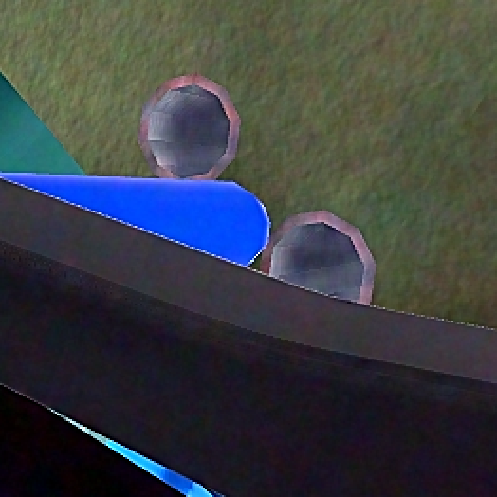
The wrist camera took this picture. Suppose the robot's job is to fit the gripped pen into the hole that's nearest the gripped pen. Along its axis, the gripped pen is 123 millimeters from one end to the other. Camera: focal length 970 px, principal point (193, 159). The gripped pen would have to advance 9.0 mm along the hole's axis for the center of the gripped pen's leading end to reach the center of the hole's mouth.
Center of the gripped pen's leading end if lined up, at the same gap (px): (278, 279)

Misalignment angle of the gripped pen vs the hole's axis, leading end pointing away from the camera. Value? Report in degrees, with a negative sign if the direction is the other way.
-15
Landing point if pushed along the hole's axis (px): (284, 225)

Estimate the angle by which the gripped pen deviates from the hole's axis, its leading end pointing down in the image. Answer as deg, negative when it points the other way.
+3

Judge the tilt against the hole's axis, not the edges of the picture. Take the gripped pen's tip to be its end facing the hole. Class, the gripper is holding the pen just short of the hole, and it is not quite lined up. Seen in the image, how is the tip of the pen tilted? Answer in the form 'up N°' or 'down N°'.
down 3°
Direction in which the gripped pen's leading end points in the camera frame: [0.67, 0.04, 0.74]
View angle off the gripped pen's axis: 39 degrees
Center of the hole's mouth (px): (315, 272)
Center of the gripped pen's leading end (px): (245, 227)

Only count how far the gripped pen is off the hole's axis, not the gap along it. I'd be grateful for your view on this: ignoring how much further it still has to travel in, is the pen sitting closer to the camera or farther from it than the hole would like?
farther
